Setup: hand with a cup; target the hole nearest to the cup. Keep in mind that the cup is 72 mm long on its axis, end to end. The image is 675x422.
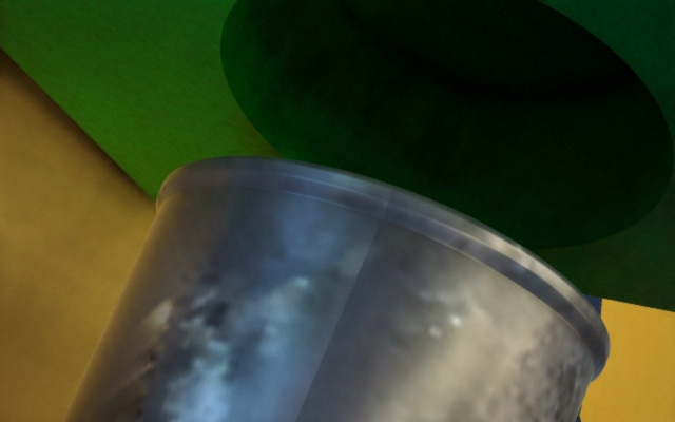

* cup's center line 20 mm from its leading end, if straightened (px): (317, 412)
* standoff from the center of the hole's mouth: 23.8 mm
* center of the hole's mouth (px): (425, 133)

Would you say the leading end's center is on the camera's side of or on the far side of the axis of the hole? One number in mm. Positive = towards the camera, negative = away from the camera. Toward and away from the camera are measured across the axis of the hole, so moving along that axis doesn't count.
-5.8

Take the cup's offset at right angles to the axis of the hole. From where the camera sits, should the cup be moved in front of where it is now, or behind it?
in front

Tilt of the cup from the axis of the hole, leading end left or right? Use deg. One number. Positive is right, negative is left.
-0.9
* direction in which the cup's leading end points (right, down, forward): [0.36, -0.84, 0.41]
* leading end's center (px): (370, 283)
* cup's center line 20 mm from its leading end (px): (319, 413)
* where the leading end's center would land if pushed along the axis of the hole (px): (424, 153)

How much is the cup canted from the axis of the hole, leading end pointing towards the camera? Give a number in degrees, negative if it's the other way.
0.2
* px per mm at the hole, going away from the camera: 3.6
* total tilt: 0.9°
